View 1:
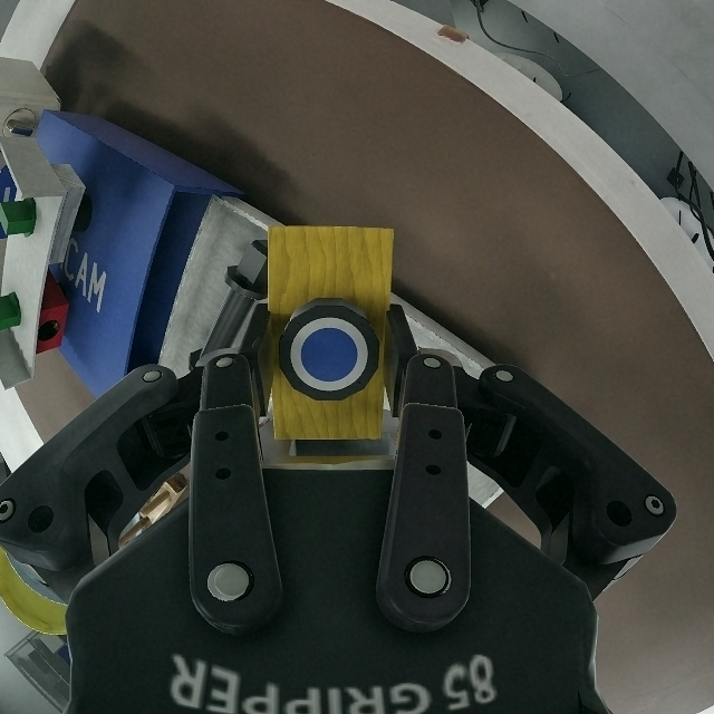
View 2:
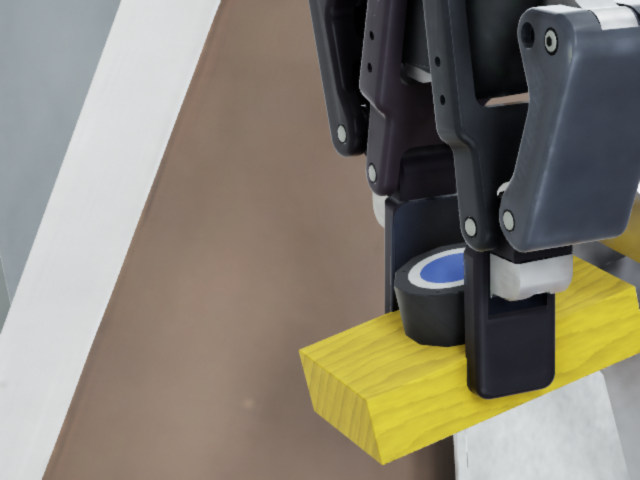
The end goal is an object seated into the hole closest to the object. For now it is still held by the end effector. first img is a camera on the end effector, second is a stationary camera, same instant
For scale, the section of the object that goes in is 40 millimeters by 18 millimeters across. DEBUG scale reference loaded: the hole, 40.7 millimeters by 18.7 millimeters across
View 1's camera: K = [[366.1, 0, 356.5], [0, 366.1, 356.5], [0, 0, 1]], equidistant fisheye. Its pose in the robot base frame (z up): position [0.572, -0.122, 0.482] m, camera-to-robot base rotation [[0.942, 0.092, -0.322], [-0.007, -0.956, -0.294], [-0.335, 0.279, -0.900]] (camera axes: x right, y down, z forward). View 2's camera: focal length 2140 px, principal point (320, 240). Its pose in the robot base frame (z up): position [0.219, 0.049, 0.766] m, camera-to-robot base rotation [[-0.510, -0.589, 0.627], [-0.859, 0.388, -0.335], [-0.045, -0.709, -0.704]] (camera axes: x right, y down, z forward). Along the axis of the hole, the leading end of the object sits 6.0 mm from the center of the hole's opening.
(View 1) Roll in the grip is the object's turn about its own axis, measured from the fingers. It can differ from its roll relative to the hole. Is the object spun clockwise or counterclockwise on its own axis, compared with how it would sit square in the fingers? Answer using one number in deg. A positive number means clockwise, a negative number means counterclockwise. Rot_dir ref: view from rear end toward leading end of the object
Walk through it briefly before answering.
Across its leading end, its midline runs from (277, 427) to (377, 427)
Square in the fingers, that would run from (277, 427) to (378, 428)
So it's rolled about 1° counterclockwise
Final answer: -1

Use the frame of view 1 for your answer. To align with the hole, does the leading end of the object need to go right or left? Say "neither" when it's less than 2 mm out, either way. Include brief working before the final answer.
Leading end at (327, 428), hole at (342, 443)
Gap along the axis ≈ 6.0 mm
Pushed straight in, it lands at (328, 441)
Its miss has a component of 14.1 px left
Scale that way ≈ 2.5 px/mm
Offset = 14.1 / 2.5 = 5.6 mm
Final answer: right

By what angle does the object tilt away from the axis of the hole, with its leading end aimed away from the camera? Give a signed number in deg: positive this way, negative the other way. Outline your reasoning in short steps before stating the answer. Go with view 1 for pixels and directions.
If it were straight, the object would be seen about 61° from end-on
It's seen about 60° from end-on
Its rear end leans 61 - 60 = 1° closer to the camera, so its leading end points farther from the camera
Final answer: +1

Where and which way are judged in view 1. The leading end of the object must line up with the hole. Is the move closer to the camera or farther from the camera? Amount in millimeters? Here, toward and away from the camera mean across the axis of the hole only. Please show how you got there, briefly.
View 1: leading end at (327, 428), hole at (342, 443)
View 2: leading end at (599, 295), hole at (605, 273)
Let g be the gap along the axis, d the offset away from view 1's camera, and s the offset to the right in view 1
s ≈ -5.6 mm
In view 1 it looks 6.1 mm out along the axis: 0.86 g + 0.51 d + 0.01 s = 6.1
In view 2 it looks 4.4 mm across the axis (down is positive): 0.87 d - 0.49 s = 4.4
Solving: g = 6.0 mm, d = 1.9 mm
Final answer: closer, 1.9 mm

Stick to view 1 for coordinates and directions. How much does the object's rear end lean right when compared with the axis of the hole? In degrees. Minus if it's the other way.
+1

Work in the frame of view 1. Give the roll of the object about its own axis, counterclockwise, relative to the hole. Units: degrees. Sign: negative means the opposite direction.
+3

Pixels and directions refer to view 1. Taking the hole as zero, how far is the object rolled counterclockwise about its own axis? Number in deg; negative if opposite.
+3
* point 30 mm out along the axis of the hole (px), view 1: (341, 372)
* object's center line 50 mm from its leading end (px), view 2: (430, 367)
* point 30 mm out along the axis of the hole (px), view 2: (508, 318)
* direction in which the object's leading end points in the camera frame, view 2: [0.88, -0.35, 0.31]
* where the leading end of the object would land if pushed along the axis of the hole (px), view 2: (618, 286)
